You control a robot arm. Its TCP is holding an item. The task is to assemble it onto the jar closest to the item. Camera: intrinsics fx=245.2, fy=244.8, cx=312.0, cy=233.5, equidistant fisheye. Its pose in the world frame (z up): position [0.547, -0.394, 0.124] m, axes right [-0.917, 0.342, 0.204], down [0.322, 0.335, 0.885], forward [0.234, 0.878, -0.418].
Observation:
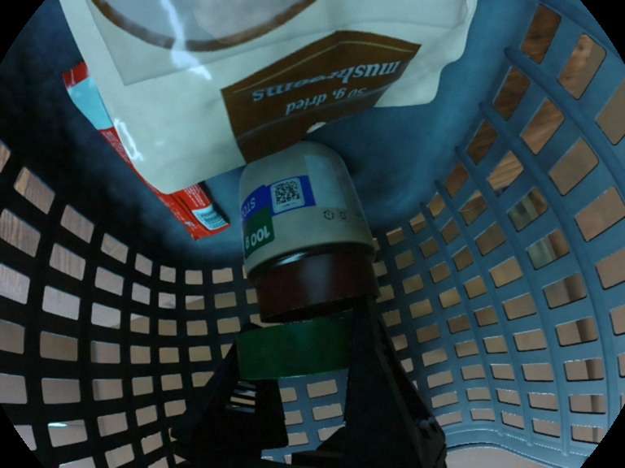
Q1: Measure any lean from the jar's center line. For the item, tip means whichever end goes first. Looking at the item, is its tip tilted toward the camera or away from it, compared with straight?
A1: away

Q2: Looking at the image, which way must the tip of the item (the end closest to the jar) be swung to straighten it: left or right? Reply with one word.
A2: left

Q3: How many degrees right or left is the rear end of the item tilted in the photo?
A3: 4° left.

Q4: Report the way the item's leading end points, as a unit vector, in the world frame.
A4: [-0.03, 0.11, -0.99]

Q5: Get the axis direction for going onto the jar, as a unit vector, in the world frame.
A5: [0.00, 0.00, -1.00]

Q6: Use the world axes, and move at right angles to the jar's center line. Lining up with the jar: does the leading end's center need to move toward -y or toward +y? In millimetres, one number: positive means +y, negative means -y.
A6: -2.6

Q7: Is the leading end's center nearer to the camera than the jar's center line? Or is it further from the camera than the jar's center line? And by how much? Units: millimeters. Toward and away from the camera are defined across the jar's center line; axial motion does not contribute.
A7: Hard to tell from this view: somewhere between 4.0 mm further and 21.0 mm further. I'd look again from closer, or from another side.

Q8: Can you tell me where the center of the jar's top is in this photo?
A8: [321, 311]

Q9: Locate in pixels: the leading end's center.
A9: [303, 333]

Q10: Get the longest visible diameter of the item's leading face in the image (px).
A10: 135 px

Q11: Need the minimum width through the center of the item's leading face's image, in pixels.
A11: 19 px

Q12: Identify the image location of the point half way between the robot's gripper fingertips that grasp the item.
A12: [304, 314]

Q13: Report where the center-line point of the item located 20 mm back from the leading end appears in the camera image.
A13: [309, 372]

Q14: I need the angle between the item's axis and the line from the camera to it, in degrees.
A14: 82 degrees

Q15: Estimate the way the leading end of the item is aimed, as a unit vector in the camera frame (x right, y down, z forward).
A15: [-0.14, -0.85, 0.51]

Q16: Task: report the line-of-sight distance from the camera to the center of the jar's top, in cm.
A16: 12.0 cm

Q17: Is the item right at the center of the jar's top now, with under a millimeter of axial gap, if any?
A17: No

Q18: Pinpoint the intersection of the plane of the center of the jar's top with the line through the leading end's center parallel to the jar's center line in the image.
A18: [300, 317]
